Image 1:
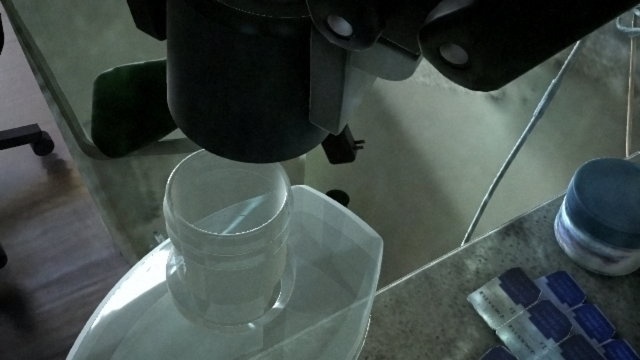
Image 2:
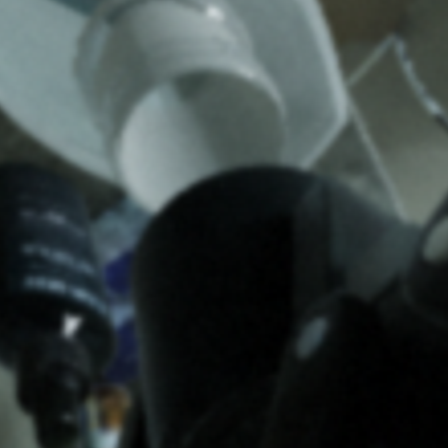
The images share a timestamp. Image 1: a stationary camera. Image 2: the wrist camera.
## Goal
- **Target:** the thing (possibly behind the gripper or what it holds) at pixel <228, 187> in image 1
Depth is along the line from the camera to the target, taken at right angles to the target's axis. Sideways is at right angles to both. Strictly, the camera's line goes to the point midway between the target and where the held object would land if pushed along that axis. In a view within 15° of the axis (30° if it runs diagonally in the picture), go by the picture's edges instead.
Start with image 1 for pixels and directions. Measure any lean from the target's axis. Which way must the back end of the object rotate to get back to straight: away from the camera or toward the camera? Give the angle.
Away from the camera, 5°
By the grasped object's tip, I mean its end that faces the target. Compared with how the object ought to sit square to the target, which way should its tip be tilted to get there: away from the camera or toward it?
Toward it
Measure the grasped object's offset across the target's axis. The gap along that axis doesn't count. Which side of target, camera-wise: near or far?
Far.
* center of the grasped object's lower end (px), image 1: (253, 98)
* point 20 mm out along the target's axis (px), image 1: (226, 136)
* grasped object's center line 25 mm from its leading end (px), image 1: (263, 19)
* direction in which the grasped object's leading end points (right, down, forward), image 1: [-0.16, 0.60, 0.79]
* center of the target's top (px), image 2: (202, 148)
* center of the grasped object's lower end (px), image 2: (252, 267)
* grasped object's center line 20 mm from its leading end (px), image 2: (275, 351)
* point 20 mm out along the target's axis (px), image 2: (227, 199)
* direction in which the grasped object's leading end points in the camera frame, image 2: [-0.17, -0.57, 0.80]
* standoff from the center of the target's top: 31.3 mm
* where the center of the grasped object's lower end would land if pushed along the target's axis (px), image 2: (210, 180)
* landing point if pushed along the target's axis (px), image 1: (254, 183)
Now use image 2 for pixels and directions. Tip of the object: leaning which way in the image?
Right
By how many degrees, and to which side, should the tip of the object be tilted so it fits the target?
6° to the left
